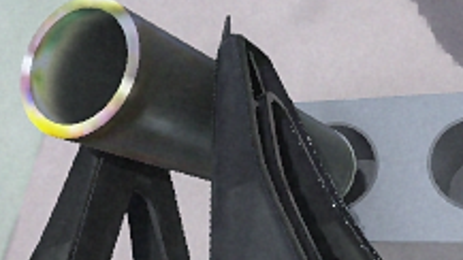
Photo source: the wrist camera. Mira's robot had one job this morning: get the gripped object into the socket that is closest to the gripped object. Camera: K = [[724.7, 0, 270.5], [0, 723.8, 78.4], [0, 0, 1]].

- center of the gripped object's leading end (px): [315, 167]
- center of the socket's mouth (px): [332, 166]
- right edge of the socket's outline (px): [375, 161]
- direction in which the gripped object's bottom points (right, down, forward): [0.42, 0.26, 0.87]
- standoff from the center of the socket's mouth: 6.5 mm
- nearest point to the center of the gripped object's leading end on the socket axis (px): [325, 159]
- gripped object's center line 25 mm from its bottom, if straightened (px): [284, 137]
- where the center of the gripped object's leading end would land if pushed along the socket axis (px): [322, 174]
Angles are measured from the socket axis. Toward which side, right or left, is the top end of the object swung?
left
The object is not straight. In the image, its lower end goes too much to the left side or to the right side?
right
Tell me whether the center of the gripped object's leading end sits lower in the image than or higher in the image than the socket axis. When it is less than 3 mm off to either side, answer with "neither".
neither
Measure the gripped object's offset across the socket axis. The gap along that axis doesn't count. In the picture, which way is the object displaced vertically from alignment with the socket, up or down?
Down
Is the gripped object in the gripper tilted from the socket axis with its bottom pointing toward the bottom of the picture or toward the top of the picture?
up
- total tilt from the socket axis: 8°
